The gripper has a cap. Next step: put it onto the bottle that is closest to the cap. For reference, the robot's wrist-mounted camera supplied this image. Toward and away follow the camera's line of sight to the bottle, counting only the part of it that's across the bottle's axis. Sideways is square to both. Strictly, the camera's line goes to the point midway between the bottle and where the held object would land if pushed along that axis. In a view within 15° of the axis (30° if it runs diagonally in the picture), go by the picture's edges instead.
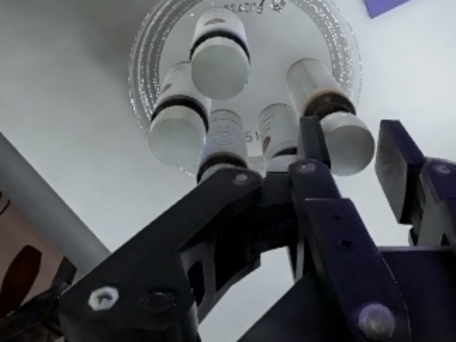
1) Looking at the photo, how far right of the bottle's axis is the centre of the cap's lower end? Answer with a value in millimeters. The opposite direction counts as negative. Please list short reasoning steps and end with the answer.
Leading end at [338, 136], bottle at [334, 128]
Gap along the axis ≈ 12.4 mm
Pushed straight on, it lands at [332, 124]
Its miss has a component of 0.2 px left
Scale that way ≈ 2.42 px/mm
Offset = 0.2 / 2.42 = 0.1 mm
=> -0.1
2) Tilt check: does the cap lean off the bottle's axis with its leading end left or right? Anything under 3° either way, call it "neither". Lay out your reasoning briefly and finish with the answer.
Leading end at [338, 136]
10 mm back along its center line: [345, 147]
If it were straight, that would be at [345, 147]
The difference has a component of 0.1 px left
At about 2.71 px/mm, that's 0.1 / 2.71 = 0.0 mm
Its tail end leans asin(0.0 / 10) = 0° that way
=> neither
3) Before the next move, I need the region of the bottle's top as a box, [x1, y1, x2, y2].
[312, 107, 355, 147]
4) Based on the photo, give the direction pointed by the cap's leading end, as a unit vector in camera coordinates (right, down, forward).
[-0.12, -0.43, 0.90]
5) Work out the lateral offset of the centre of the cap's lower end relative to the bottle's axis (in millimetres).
2.2
